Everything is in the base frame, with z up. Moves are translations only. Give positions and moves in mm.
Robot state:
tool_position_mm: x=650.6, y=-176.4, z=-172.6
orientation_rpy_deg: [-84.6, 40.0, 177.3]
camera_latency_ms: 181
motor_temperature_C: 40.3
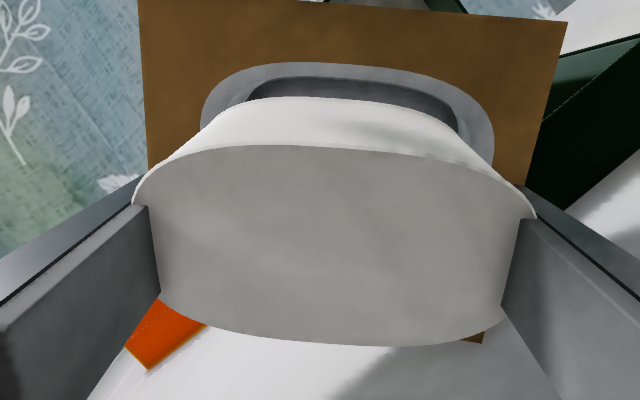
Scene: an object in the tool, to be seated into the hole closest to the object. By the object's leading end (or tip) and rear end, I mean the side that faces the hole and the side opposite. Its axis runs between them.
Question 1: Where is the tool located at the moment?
x=650.6, y=-176.4, z=-172.6
